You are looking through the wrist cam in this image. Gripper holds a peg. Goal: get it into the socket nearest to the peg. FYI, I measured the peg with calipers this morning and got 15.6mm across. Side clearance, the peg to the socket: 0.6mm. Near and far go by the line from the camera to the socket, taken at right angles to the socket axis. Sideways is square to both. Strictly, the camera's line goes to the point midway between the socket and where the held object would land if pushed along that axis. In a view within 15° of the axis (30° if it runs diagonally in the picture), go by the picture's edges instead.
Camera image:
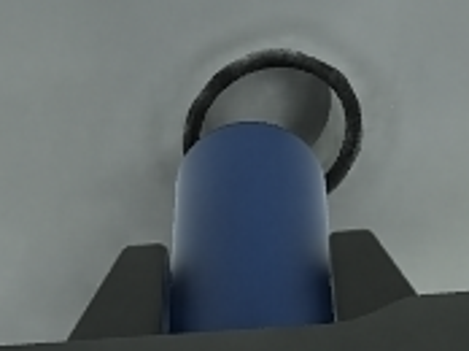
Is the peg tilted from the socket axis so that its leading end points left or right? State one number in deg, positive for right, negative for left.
10
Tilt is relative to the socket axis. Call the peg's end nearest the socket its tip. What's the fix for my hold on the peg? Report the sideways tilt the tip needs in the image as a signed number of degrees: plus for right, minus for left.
-10°
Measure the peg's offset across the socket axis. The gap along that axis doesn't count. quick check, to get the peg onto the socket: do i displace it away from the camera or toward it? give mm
away from the camera, 3.6 mm
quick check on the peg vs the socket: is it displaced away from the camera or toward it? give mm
toward the camera, 3.6 mm
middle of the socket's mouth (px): [273, 136]
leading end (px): [250, 186]
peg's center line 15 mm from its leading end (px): [251, 256]
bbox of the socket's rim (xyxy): [200, 68, 347, 202]
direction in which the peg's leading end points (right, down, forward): [0.04, -0.41, 0.91]
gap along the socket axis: 14.4 mm
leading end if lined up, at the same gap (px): [301, 195]
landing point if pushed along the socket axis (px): [225, 127]
